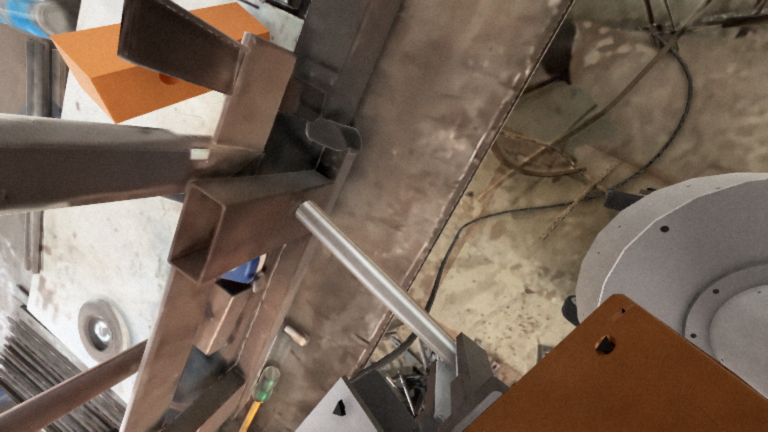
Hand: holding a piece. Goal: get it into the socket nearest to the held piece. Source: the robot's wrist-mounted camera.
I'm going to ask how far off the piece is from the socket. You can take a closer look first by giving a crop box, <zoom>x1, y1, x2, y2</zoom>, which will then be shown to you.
<zoom>110, 20, 400, 310</zoom>
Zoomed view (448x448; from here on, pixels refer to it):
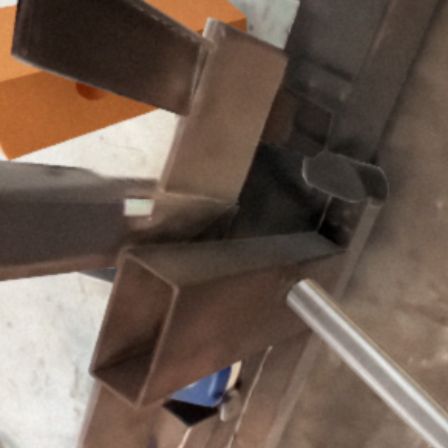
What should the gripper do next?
Swing the piece's back end 11 degrees away from the camera, pivoting on its leading end. Shift the piece 2.5 mm up in the image and 5.9 mm towards the camera. Then push it straight in.
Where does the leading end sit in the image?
[299, 291]
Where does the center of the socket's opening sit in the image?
[95, 84]
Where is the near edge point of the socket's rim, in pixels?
[82, 71]
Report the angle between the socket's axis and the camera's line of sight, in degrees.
42
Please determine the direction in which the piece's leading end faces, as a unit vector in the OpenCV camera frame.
[-0.71, -0.62, 0.33]
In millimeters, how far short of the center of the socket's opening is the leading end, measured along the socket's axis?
140.1 mm
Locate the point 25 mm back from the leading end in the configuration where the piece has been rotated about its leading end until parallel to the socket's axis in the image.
[339, 330]
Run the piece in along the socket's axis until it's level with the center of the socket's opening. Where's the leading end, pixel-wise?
[99, 95]
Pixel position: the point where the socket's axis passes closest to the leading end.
[300, 284]
